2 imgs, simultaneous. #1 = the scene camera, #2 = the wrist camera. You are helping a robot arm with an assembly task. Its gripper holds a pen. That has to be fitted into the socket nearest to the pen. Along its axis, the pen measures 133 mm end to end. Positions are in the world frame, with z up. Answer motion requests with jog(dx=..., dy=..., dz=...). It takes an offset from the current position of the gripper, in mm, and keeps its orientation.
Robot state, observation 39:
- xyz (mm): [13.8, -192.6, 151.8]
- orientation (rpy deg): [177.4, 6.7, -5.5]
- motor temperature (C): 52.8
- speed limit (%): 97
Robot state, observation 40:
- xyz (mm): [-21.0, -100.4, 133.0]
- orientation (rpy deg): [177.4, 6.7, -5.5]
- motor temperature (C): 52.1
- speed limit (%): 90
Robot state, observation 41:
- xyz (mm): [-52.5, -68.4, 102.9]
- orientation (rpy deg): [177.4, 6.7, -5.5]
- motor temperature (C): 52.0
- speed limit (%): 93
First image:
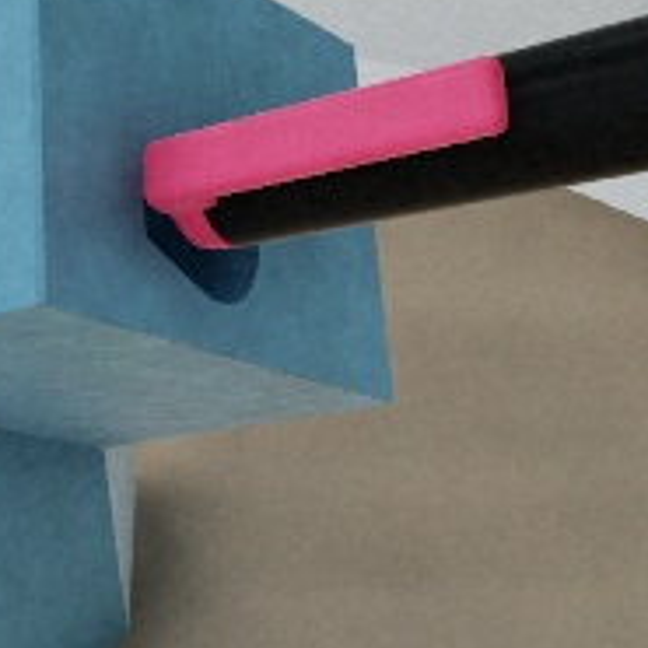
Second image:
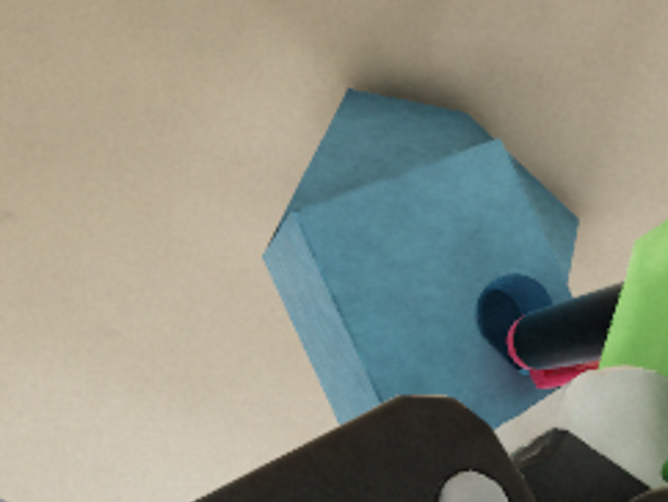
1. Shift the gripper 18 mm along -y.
jog(dx=0.0, dy=-18.0, dz=0.0)
